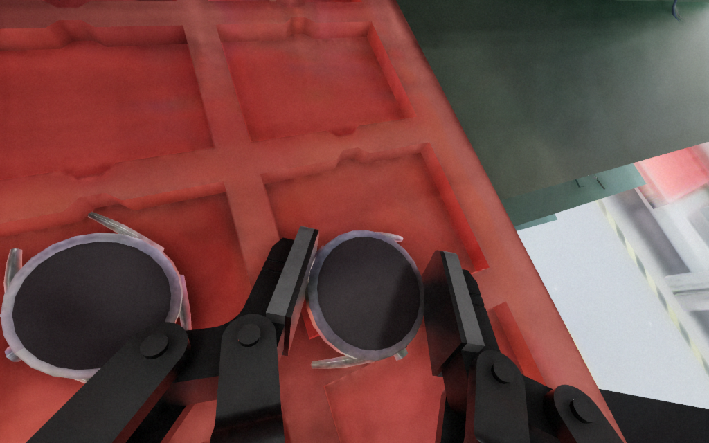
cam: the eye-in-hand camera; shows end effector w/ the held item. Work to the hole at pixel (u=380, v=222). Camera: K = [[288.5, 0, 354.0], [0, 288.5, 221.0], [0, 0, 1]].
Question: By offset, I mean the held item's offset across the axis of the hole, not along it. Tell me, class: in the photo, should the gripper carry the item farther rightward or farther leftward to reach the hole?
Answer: It should carry it farther rightward.
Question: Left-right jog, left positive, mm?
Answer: -11.7 mm
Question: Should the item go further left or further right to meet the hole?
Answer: right
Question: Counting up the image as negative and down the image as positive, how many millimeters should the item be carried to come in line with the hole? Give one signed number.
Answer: -33.4 mm
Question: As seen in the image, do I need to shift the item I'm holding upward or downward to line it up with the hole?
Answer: upward
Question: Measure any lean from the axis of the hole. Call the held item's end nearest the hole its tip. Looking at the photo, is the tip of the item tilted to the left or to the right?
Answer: To the left.
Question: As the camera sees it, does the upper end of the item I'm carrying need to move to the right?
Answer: No
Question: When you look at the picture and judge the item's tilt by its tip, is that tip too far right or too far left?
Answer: The tip is too far left.
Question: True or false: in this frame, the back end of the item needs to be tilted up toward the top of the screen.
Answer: False
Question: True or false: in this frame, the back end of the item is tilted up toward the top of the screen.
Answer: True
